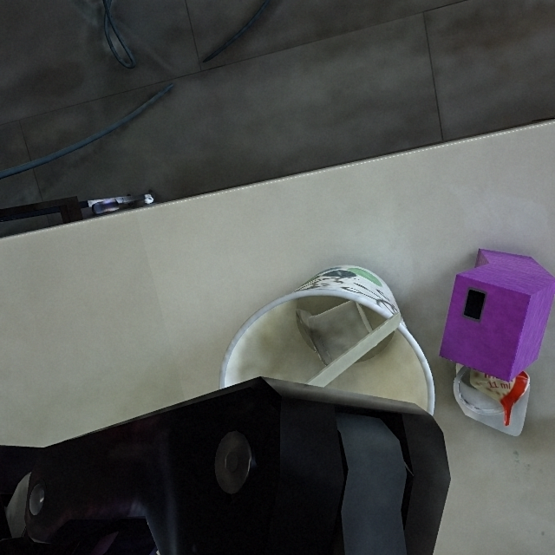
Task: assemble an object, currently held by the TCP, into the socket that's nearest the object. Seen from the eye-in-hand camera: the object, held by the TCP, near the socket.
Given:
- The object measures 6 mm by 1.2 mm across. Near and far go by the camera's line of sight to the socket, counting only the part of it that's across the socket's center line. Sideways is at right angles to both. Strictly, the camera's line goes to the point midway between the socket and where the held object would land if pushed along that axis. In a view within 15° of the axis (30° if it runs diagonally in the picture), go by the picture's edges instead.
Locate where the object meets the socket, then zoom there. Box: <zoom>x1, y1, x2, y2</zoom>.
<zoom>350, 210, 520, 380</zoom>
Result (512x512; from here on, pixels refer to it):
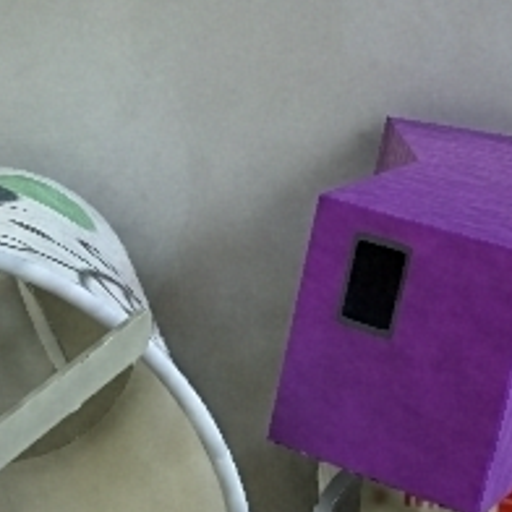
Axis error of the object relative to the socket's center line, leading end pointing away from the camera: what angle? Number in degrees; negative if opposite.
-5
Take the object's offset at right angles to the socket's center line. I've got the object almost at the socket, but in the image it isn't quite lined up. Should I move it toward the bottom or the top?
bottom
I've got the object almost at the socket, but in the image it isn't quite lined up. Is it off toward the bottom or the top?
top
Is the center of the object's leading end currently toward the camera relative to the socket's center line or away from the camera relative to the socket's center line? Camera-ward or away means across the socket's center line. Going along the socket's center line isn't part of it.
away
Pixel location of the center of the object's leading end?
[147, 326]
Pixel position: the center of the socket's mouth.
[373, 285]
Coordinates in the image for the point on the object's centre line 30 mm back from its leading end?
[21, 425]
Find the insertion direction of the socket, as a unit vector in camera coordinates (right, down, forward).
[0.65, -0.14, 0.74]
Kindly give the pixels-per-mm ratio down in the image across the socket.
7.1
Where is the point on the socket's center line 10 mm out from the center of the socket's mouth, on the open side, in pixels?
[345, 298]
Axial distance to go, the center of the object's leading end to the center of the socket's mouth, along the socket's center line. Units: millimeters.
49 mm
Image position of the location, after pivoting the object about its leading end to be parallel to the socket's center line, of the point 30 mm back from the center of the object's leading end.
[16, 379]
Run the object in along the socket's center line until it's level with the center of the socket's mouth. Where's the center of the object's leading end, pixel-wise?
[310, 260]
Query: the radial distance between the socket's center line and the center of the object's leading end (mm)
10 mm
